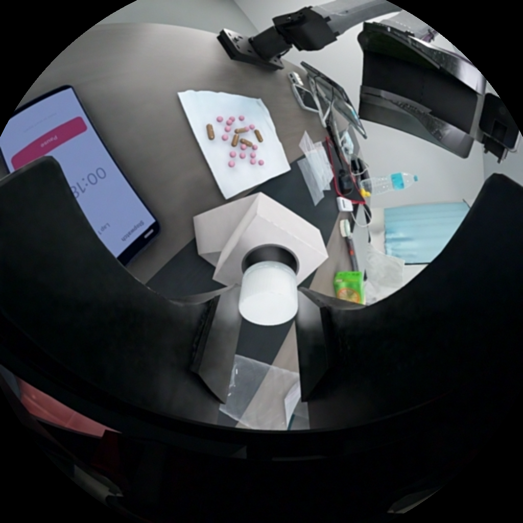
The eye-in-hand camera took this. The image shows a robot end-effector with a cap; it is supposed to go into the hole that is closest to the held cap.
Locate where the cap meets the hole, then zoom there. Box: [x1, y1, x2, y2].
[230, 230, 330, 330]
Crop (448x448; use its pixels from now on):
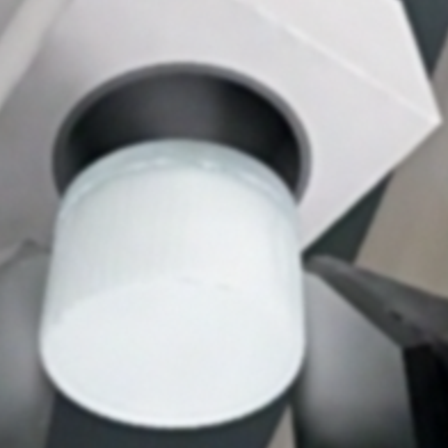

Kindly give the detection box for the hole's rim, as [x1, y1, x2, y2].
[62, 72, 301, 253]

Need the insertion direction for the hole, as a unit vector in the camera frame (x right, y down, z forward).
[0.06, -0.64, 0.77]

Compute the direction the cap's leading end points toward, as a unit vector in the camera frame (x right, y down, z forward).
[0.06, -0.66, 0.75]

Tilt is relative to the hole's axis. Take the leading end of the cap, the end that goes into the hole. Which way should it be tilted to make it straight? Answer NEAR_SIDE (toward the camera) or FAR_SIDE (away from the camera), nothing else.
FAR_SIDE

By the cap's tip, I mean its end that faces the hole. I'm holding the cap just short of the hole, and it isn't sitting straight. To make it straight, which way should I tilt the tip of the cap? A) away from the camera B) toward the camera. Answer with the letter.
A

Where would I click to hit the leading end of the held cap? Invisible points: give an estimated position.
(177, 232)

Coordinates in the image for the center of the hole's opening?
(181, 171)

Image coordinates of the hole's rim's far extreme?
(177, 255)

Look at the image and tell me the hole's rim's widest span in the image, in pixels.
239 px

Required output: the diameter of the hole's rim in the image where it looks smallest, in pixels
181 px

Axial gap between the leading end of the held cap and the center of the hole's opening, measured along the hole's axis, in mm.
8 mm

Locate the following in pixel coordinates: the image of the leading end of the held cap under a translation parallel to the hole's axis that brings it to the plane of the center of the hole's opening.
(178, 189)
